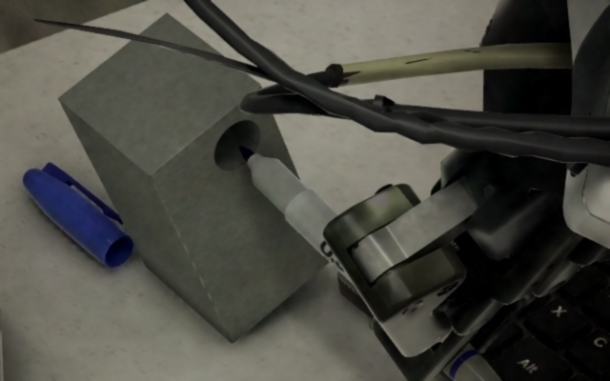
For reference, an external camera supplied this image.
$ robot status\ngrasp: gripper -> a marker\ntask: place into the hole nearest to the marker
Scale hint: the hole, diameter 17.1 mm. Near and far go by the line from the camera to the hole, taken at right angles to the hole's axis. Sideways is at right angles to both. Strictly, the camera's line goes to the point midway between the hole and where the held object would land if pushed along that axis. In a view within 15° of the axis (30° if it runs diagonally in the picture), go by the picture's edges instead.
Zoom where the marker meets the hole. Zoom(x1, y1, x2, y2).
zoom(180, 80, 330, 230)
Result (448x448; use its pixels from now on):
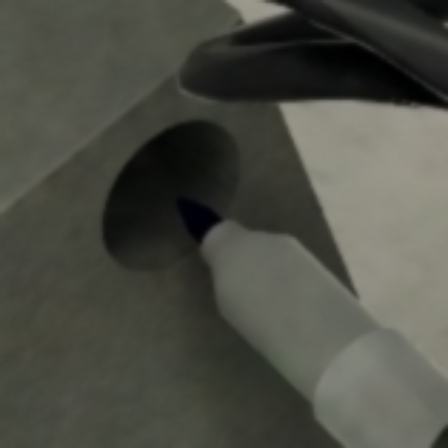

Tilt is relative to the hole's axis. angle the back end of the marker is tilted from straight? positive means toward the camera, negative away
-5.3°

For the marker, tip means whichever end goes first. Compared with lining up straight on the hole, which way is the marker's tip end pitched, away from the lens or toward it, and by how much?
Toward the lens, 5.3°
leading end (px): [177, 198]
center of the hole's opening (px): [171, 196]
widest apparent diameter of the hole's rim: 172 px
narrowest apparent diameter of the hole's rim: 110 px
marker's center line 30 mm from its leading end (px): [361, 377]
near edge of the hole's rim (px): [127, 161]
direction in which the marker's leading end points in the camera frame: [-0.61, -0.59, 0.54]
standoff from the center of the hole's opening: 1.0 mm
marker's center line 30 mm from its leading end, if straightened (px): [364, 348]
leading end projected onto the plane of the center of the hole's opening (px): [171, 193]
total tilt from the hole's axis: 7.0°
